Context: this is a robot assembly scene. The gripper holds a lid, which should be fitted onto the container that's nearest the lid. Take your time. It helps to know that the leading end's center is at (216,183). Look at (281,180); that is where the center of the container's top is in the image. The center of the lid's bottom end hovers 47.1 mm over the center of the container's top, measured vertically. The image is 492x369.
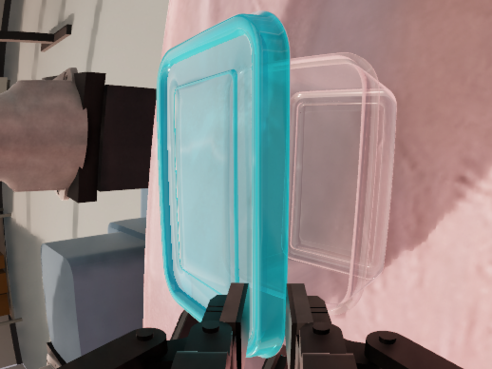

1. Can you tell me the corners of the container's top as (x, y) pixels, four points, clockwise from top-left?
(225,70), (367,51), (347,322), (219,277)
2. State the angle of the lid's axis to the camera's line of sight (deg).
63
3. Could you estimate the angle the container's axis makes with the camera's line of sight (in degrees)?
41
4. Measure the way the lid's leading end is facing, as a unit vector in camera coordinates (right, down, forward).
[0.84, -0.17, 0.52]
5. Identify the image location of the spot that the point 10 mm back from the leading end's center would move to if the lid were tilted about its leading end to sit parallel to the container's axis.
(200,184)
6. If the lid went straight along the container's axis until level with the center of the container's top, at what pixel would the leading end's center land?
(283,181)
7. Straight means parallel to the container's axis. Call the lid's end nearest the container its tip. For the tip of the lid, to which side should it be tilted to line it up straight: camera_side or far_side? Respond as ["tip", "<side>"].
["tip", "far_side"]
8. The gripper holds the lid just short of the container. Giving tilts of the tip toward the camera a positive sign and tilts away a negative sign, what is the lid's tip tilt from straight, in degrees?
+13°
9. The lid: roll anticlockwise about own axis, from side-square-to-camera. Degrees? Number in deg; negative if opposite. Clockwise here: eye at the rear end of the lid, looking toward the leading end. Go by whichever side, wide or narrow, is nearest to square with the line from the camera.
-7
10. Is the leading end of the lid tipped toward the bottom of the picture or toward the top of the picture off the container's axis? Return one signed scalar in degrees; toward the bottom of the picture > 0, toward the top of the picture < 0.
-2
